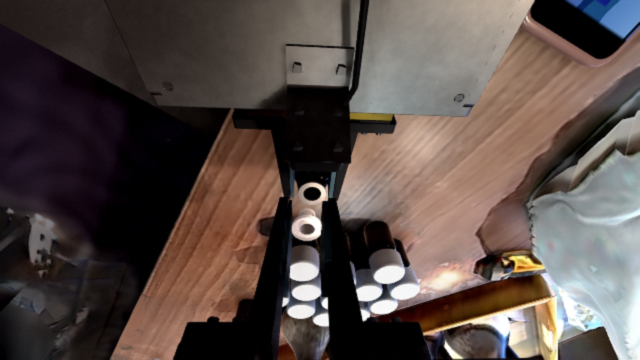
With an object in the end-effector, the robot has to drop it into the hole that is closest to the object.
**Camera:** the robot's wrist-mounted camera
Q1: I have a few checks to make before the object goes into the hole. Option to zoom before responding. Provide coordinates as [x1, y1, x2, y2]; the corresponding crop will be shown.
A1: [250, 170, 350, 270]
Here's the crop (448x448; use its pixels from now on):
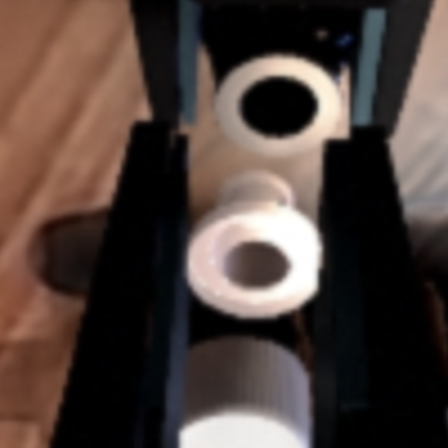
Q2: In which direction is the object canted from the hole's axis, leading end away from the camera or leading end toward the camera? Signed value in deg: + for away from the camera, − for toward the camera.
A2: 3.2
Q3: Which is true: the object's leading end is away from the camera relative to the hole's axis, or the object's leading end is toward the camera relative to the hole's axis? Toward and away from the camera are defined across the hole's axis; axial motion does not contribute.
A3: toward
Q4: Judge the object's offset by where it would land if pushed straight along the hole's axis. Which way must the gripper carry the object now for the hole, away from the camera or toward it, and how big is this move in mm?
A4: Away from the camera, 2.5 mm.
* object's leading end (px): [256, 200]
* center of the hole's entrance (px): [278, 107]
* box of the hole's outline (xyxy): [241, 77, 316, 136]
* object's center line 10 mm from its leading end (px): [255, 253]
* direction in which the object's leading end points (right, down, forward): [-0.03, -0.53, 0.85]
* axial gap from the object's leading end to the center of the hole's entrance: 22.3 mm
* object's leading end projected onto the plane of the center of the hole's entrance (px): [257, 94]
